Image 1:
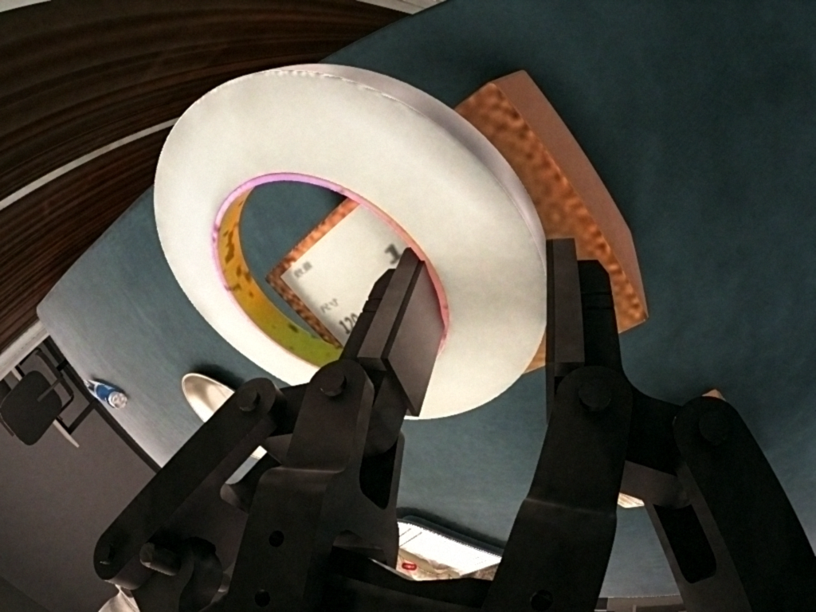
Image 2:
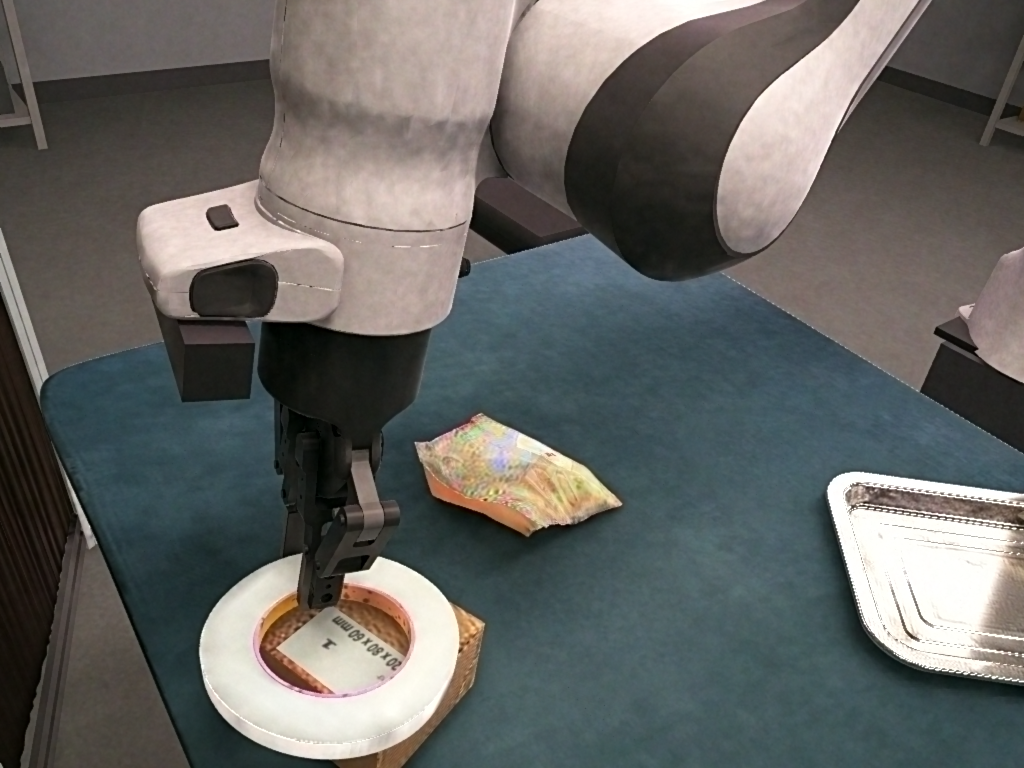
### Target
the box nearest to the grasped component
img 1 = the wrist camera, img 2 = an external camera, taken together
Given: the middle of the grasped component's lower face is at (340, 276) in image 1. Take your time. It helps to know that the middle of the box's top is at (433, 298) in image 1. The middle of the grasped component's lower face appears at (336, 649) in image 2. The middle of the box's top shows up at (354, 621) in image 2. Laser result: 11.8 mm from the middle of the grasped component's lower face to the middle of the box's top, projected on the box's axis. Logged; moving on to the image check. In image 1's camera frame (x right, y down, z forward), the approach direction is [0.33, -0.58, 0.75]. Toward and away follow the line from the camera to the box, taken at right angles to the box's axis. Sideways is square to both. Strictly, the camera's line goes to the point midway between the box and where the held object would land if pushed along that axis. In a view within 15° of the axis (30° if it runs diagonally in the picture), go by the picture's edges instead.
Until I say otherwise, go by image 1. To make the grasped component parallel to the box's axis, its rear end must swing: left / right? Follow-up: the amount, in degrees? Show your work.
Leading end at (340, 276)
10 mm back along its center line: (327, 298)
If it were straight, that would be at (324, 294)
The difference has a component of 4.3 px right
At about 3.43 px/mm, that's 4.3 / 3.43 = 1.3 mm
Its rear end leans asin(1.3 / 10) = 7° that way, so its leading end points left
=> 7° left

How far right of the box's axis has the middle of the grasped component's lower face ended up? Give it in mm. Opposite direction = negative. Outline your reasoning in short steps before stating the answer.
Leading end at (340, 276), box at (433, 298)
Gap along the axis ≈ 11.8 mm
Pushed straight on, it lands at (357, 257)
Its miss has a component of 86.0 px left
Scale that way ≈ 3.08 px/mm
Offset = 86.0 / 3.08 = 27.9 mm
=> -27.9

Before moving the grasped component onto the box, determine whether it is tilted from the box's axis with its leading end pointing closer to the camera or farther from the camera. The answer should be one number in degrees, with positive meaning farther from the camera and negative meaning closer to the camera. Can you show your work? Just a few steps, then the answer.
Leading end at (340, 276)
10 mm back along its center line: (327, 298)
If it were straight, that would be at (324, 294)
The difference has a component of 1.8 px farther from the camera
At about 2.38 px/mm, that's 1.8 / 2.38 = 0.8 mm
Its rear end leans asin(0.8 / 10) = 5° that way, so its leading end points closer to the camera
=> -5
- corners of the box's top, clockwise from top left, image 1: (262, 279), (485, 71), (653, 324), (403, 418)
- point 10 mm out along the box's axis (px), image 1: (423, 316)
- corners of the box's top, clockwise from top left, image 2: (218, 619), (334, 528), (486, 622), (379, 738)
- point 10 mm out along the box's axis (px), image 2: (353, 608)
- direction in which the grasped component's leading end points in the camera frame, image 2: [-0.19, 0.85, 0.49]
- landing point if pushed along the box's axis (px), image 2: (336, 664)

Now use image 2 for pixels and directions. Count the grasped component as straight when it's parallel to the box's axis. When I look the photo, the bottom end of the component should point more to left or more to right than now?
right

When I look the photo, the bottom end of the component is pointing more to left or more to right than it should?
left

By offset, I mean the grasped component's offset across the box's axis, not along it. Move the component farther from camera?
Yes

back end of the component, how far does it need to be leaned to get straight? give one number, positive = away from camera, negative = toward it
-4°

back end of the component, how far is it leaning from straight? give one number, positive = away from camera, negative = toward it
+4°
